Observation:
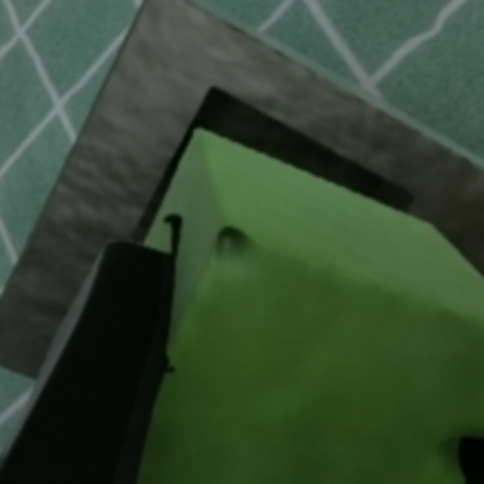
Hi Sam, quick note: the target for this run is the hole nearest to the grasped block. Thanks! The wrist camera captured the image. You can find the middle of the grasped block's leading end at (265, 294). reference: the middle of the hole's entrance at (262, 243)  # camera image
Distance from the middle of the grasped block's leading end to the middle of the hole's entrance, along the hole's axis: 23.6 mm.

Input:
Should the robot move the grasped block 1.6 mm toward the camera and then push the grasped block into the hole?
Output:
No. That move goes the wrong way. Tilt the grasped block's back end 7° left and 4° toward the camera, pivoting on its leading end. Roll it 4° clockwise, as seen from its back end. Move the grasped block 1.6 mm away from the camera. Then guide it straight in.
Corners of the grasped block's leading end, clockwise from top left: (194, 123), (434, 223), (321, 429), (87, 368)
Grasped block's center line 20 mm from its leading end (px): (299, 382)
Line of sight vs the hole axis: 20°
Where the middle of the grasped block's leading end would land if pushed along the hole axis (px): (257, 234)
